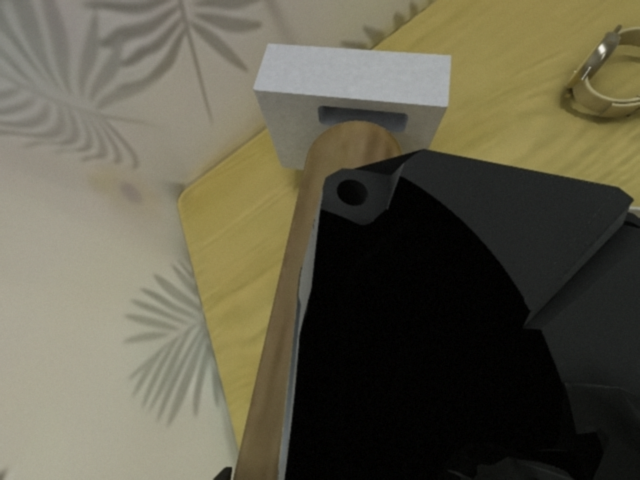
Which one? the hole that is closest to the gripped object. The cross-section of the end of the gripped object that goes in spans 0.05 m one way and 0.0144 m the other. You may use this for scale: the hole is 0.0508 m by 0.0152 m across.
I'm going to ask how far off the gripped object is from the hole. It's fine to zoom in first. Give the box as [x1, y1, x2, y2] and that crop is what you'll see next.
[290, 20, 480, 210]
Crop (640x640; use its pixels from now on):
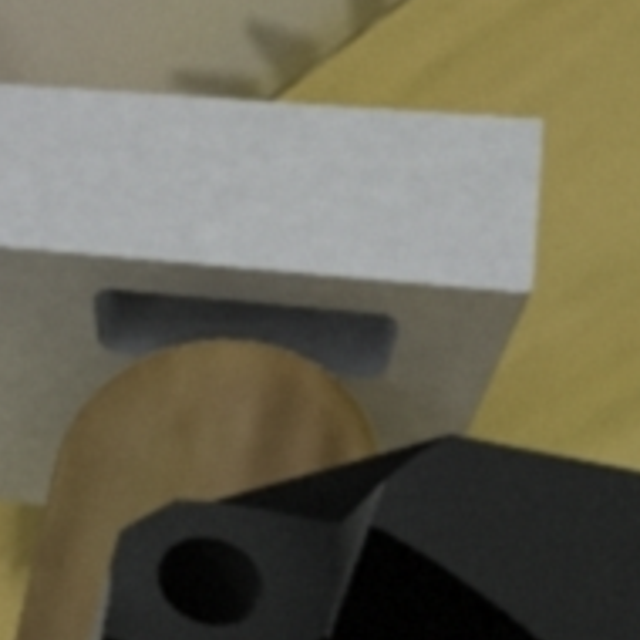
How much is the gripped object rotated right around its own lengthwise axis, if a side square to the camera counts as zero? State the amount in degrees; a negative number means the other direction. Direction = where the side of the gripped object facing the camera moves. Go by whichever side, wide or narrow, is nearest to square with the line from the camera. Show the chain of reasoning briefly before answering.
Across its leading end, its midline runs from (184, 359) to (290, 366)
Square to the camera, that would run from (184, 355) to (289, 370)
So it's rolled about 6° left
=> -6
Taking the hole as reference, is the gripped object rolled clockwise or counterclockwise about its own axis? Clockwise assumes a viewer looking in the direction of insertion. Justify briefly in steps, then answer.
Across its leading end, its midline runs from (184, 359) to (290, 366)
Matched to the hole, that would run from (184, 357) to (289, 368)
So it's rolled about 2° counterclockwise
=> counterclockwise
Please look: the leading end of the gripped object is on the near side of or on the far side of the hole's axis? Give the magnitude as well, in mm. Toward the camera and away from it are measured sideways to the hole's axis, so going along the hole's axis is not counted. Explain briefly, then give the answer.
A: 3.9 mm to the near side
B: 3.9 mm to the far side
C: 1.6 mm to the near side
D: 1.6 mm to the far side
Leading end at (236, 362), hole at (241, 334)
Gap along the axis ≈ 9.1 mm
Pushed straight in, it lands at (244, 318)
Its miss has a component of 16.7 px to the near side
Scale that way ≈ 4.31 px/mm
Offset = 16.7 / 4.31 = 3.9 mm
=> A
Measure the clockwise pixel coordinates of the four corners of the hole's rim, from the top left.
(92, 287), (403, 316), (384, 379), (99, 351)
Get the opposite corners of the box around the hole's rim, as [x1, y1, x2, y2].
[92, 287, 403, 379]
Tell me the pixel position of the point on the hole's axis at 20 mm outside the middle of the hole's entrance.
(224, 433)
